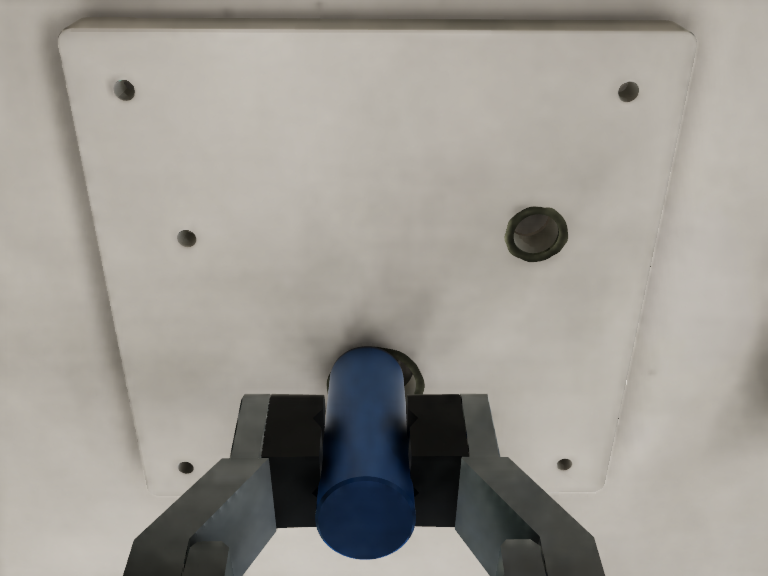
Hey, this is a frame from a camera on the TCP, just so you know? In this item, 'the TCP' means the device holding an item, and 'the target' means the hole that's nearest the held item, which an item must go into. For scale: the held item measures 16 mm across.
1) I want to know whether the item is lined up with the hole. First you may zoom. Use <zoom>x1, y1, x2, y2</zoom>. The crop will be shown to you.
<zoom>120, 190, 500, 570</zoom>
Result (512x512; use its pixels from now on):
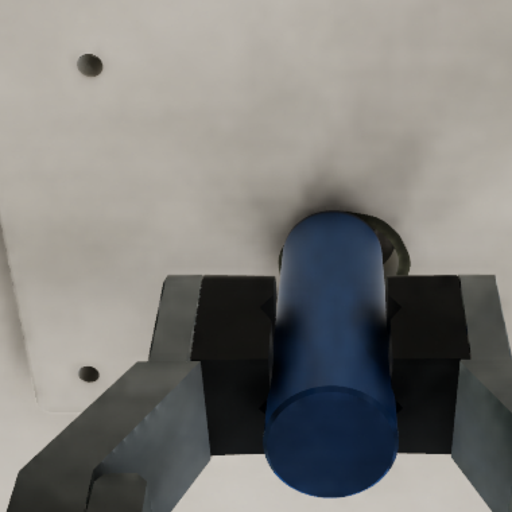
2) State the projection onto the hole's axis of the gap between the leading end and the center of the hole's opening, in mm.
2
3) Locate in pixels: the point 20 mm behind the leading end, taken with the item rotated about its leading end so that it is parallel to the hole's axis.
[332, 337]
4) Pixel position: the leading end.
[332, 254]
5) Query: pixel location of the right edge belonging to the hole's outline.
[399, 265]
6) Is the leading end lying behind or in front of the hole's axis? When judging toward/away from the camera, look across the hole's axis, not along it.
In front
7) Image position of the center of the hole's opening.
[344, 266]
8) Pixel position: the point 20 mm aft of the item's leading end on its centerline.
[332, 318]
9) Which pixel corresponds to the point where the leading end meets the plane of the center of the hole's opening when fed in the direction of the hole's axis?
[332, 247]
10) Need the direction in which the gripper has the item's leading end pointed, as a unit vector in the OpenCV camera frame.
[-0.02, -0.35, 0.94]
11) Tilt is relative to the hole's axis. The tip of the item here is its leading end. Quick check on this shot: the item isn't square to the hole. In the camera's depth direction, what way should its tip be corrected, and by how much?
Toward the camera, 10°
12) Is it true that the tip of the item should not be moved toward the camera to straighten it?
No
